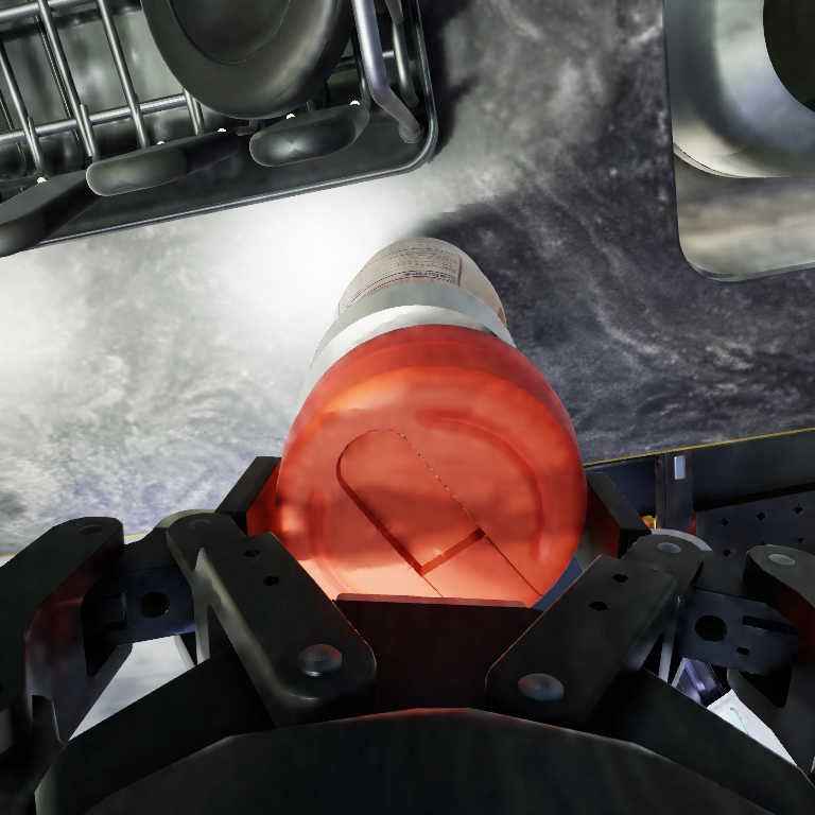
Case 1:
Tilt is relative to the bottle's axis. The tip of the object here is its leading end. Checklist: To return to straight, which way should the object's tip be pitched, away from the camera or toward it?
The tip should be pitched 3° away from the camera.

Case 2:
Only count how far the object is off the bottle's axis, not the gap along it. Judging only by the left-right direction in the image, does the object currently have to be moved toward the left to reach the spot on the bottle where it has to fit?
Yes

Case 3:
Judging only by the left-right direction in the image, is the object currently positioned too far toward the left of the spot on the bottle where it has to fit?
No

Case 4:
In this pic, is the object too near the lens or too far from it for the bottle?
Too far

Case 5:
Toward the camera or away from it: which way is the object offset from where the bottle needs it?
Away

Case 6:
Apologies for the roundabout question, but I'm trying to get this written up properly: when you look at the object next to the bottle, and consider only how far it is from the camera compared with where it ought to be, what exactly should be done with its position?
Move it closer to the camera
